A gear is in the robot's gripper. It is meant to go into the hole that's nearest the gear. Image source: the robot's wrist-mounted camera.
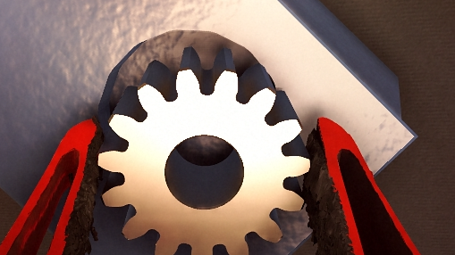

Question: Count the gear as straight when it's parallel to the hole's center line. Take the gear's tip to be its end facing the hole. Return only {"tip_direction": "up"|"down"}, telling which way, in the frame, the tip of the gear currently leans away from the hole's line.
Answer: {"tip_direction": "up"}
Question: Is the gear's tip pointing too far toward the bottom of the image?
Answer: No
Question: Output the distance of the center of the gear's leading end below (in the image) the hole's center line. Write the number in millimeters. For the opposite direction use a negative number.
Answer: 2
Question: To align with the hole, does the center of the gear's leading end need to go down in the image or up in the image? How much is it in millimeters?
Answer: up, 2 mm
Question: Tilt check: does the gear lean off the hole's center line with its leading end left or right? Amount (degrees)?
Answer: left, 4.3 degrees
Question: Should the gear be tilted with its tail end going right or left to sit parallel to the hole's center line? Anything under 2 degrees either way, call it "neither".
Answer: left
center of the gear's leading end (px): (204, 135)
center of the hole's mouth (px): (189, 122)
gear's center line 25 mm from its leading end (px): (204, 172)
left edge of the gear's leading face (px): (113, 136)
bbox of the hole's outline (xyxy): [98, 30, 281, 210]
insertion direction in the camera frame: [0.05, -0.18, 0.98]
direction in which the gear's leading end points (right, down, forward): [-0.03, -0.25, 0.97]
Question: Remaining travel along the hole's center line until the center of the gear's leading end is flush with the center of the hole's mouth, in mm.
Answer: Can't tell exactly from nearly end-on: roughly 0 to 11 mm. A look from the side would help.
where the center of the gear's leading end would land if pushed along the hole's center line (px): (206, 131)
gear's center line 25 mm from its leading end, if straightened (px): (194, 162)
